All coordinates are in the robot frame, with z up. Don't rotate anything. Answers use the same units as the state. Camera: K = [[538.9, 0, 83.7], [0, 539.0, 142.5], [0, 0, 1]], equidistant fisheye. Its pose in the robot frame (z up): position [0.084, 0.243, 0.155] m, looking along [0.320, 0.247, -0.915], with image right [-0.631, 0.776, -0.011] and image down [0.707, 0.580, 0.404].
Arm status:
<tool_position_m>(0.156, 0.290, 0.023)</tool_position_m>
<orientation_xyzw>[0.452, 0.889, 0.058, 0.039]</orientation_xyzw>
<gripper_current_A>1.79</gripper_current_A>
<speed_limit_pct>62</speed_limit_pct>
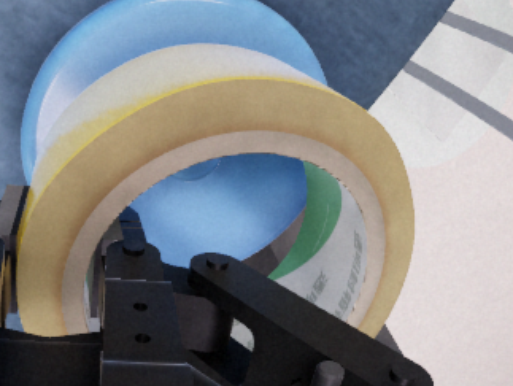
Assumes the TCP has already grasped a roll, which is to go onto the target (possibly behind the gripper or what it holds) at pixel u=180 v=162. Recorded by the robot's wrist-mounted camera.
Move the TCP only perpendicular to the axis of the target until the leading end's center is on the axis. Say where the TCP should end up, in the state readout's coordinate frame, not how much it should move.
(0.149, 0.277, 0.023)

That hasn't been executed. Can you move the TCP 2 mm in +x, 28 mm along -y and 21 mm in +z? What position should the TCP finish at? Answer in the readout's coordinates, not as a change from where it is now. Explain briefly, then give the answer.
Now at (0.156, 0.290, 0.023)
Move by (0.002, -0.028, 0.021)
x: 0.156 + 0.002 = 0.158
y: 0.290 - 0.028 = 0.262
z: 0.023 + 0.021 = 0.044
Answer: (0.158, 0.262, 0.044)
